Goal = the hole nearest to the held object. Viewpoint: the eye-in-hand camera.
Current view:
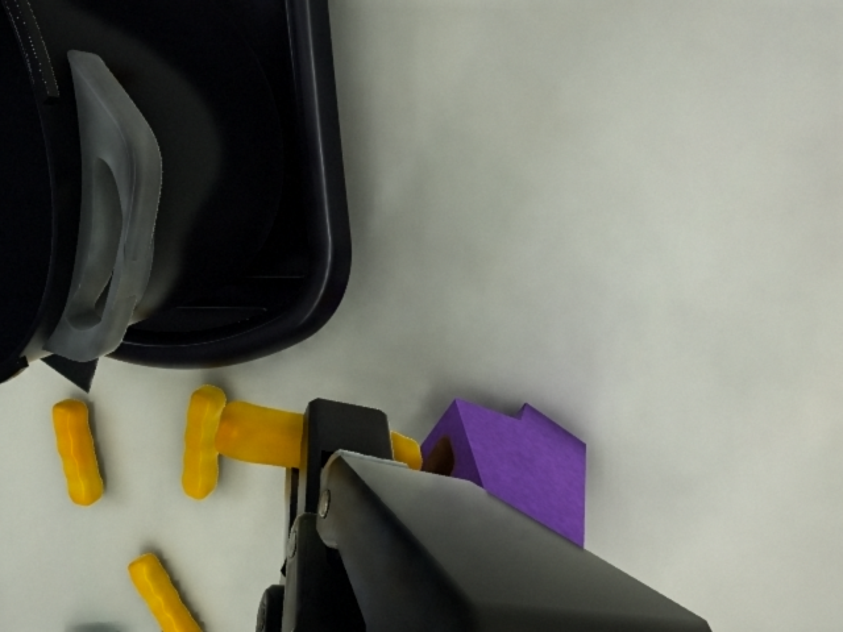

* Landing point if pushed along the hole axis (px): (447, 473)
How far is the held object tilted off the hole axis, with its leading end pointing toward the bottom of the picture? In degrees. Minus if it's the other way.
-4
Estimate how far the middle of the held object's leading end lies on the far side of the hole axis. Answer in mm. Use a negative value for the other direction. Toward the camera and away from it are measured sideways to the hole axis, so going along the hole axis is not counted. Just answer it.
-6
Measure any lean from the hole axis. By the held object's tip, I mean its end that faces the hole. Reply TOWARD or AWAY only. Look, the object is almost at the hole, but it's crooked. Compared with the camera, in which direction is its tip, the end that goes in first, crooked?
TOWARD
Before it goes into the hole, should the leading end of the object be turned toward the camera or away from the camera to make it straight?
away
